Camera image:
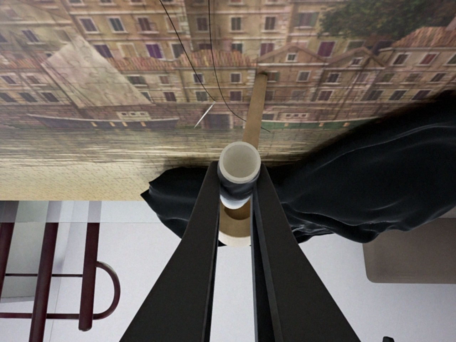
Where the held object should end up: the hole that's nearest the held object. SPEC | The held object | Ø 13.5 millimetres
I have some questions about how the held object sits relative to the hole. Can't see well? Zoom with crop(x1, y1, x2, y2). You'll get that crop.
crop(190, 120, 310, 240)
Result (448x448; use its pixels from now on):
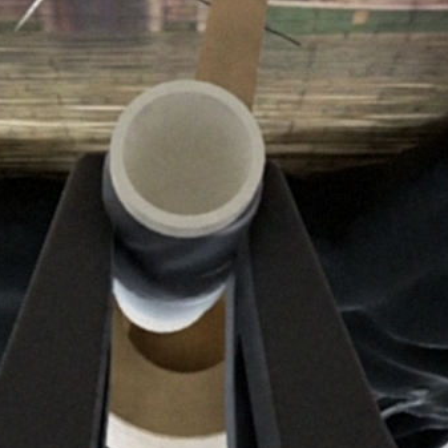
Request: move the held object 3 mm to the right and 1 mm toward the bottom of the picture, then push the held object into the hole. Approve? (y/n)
No. Swing the held object's rear end 5 degrees toward the top of the picture, pivoting on its leading end. Then make that move, and slide it straight in.
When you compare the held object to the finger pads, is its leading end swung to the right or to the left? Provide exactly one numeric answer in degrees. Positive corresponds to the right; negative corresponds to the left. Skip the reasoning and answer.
0
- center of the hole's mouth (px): (185,310)
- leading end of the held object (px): (163,282)
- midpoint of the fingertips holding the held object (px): (174,186)
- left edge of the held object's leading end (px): (114,282)
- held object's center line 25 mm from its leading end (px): (172,234)
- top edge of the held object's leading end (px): (163,234)
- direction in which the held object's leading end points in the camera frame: [-0.02, 0.26, 0.97]
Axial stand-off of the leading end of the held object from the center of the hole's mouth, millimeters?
Hard to tell from nearly end-on: probably 0 to 12 mm. A look from the side would help.
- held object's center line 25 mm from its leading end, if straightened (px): (164,214)
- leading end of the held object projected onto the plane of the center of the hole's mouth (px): (163,302)
